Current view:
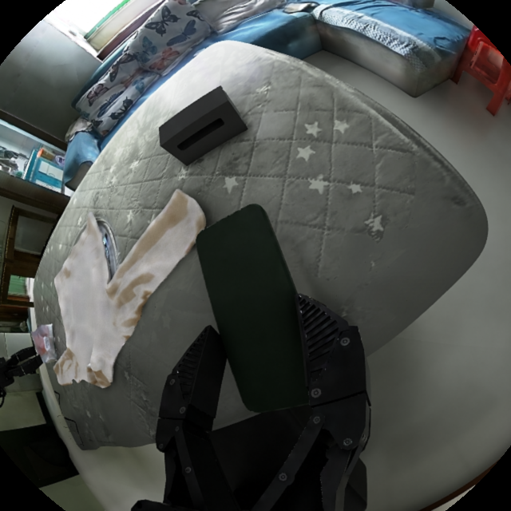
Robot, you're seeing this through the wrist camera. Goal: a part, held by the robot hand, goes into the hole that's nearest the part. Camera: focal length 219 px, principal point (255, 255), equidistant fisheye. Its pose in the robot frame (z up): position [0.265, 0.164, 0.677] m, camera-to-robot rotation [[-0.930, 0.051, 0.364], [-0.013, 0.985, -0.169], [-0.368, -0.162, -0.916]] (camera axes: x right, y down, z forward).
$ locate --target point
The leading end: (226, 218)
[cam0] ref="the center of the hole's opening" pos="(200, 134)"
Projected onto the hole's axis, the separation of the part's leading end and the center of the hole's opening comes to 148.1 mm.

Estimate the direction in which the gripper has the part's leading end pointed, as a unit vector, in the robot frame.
[0.36, -0.93, -0.02]
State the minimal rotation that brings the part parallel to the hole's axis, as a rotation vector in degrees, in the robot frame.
[-1, 0, -1]
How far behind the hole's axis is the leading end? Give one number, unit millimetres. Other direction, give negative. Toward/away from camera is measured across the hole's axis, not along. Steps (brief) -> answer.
Leading end at (226, 218), hole at (200, 134)
Gap along the axis ≈ 148.1 mm
Pushed straight in, it lands at (197, 119)
Its miss has a component of 15.5 px toward the viewer
Scale that way ≈ 0.59 px/mm
Offset = 15.5 / 0.59 = 26.3 mm
=> -26.3
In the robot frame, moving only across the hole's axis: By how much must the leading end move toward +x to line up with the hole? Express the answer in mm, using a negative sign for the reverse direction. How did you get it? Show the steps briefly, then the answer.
Move to the right ≈ -1.5 mm, along [-0.87, -0.32, -0.38]
Move away from the viewer ≈ 26.1 mm, along [0.35, 0.13, -0.93]
x: -1.5 × -0.87 + 26.1 × 0.35 = 10.4 mm
=> 10.4
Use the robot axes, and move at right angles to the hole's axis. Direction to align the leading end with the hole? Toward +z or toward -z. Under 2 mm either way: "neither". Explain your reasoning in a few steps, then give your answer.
Move to the right ≈ -1.5 mm, along [-0.87, -0.32, -0.38]
Move away from the viewer ≈ 26.1 mm, along [0.35, 0.13, -0.93]
z: -1.5 × -0.38 + 26.1 × -0.93 = -23.7 mm
=> -z
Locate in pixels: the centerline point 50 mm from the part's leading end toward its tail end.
(243, 273)
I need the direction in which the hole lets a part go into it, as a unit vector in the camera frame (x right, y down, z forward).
[-0.31, -0.91, 0.28]
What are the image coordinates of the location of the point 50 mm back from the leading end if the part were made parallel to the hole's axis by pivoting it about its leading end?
(243, 274)
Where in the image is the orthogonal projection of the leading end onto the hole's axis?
(228, 231)
